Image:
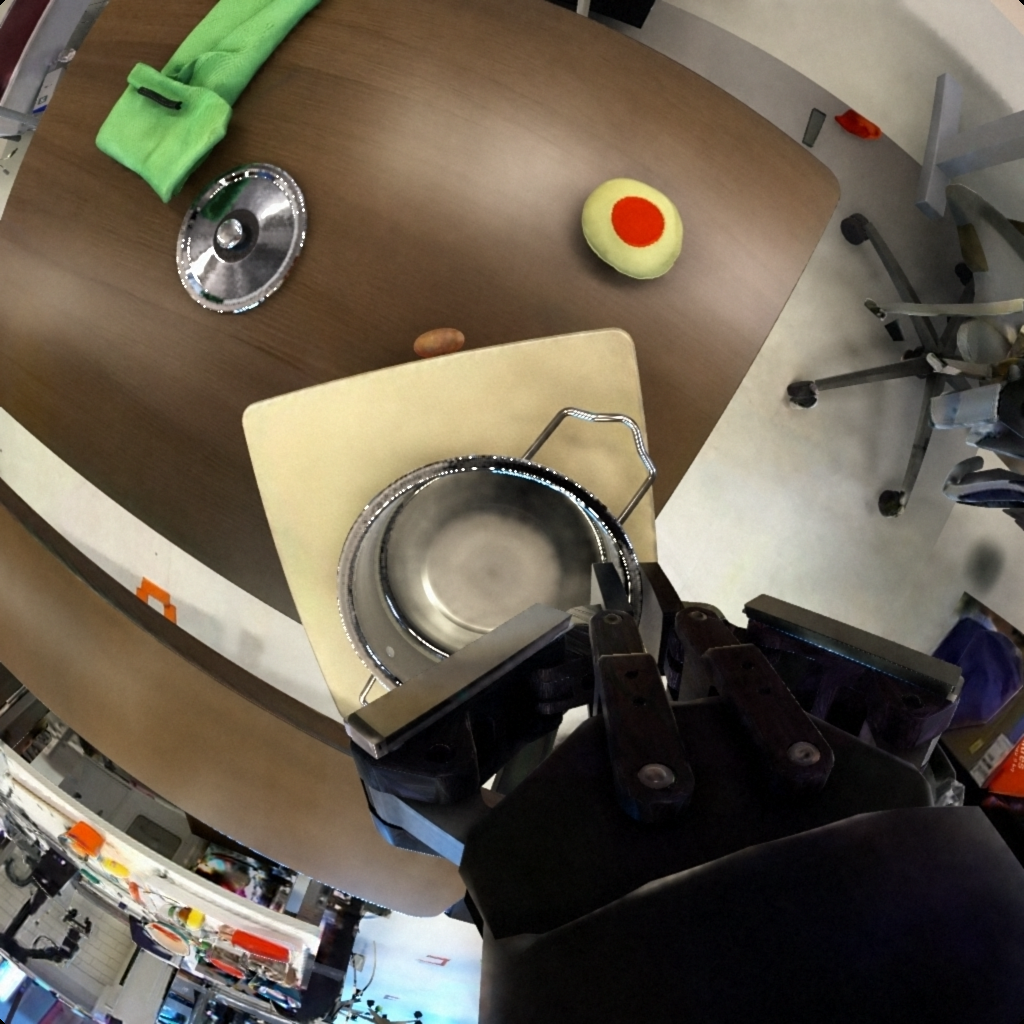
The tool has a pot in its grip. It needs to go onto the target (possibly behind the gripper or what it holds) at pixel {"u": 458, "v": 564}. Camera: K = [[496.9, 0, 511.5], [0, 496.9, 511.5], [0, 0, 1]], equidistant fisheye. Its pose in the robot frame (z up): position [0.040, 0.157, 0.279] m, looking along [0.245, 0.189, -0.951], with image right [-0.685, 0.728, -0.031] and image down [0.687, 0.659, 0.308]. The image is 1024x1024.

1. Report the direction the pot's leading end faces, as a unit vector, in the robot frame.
[0.00, 0.00, -1.00]
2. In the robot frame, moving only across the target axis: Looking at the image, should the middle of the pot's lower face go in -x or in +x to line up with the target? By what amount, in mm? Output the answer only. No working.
+x, 7.3 mm
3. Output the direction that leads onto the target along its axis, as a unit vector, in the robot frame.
[0.00, 0.00, -1.00]
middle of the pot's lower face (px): (492, 572)
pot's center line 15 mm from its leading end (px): (489, 590)
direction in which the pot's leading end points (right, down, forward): [0.03, -0.30, 0.95]
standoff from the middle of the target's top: 2.5 mm
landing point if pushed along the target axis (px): (492, 569)
